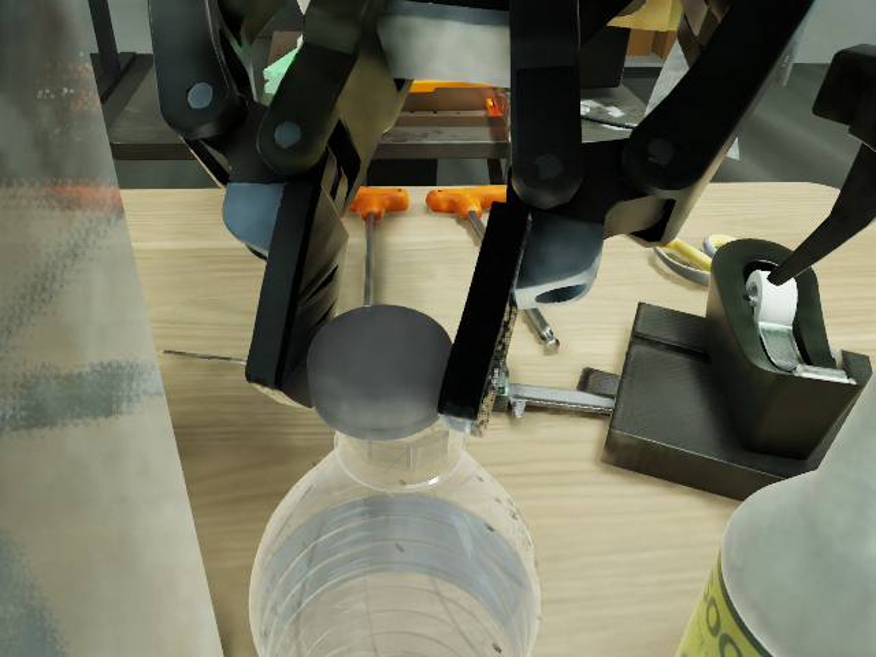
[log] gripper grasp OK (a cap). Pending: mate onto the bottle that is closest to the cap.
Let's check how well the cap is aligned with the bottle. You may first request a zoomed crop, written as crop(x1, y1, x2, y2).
crop(250, 270, 480, 500)
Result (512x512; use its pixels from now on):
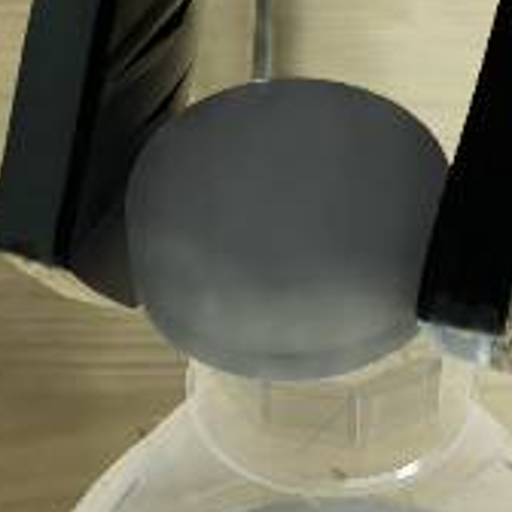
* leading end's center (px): (295, 258)
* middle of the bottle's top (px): (335, 309)
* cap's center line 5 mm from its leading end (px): (292, 216)
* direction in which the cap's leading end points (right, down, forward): [-0.02, 0.73, 0.68]
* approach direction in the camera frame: [-0.05, 0.82, 0.57]
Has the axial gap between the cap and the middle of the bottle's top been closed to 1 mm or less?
no
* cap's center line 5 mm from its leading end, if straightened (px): (295, 210)
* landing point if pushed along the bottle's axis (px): (294, 307)
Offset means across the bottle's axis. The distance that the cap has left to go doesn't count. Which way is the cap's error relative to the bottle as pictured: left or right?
Left
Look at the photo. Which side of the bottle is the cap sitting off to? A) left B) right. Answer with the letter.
A
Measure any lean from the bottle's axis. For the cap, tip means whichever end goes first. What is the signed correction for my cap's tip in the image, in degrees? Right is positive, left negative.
-2°
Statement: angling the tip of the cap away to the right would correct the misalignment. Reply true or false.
false
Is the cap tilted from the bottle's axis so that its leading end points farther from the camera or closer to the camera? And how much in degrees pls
farther, 8°
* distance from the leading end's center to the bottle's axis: 3.4 mm
